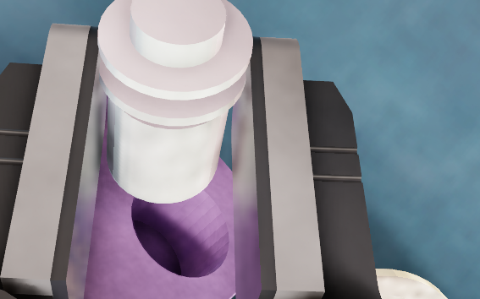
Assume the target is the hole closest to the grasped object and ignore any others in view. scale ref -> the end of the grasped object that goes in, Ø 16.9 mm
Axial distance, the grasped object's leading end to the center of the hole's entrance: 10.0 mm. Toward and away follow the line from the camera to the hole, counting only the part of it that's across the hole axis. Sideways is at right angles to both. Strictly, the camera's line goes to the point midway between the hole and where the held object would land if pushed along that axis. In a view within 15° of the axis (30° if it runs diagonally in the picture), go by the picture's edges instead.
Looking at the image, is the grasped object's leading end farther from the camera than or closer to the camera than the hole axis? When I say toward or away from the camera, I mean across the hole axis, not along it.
closer
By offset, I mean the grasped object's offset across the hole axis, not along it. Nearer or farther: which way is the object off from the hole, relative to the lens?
Nearer
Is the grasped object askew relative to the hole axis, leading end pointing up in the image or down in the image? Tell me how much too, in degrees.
down, 21°
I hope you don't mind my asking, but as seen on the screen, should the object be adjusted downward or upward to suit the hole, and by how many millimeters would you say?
Downward, 9 mm
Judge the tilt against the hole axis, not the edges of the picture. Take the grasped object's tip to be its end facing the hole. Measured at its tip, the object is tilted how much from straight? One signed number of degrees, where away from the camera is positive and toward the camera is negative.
+15°
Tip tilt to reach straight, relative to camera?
15° toward the camera.
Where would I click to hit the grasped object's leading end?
[161, 162]
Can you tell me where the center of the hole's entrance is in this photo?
[181, 224]
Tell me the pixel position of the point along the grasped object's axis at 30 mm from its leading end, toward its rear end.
[177, 20]
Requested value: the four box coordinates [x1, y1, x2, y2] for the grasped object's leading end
[107, 120, 215, 208]
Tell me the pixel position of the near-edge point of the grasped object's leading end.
[129, 199]
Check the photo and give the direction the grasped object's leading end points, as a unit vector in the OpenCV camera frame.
[-0.11, 0.69, 0.72]
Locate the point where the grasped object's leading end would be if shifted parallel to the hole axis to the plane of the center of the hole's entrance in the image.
[131, 193]
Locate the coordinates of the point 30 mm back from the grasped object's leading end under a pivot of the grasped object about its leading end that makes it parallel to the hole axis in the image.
[273, 44]
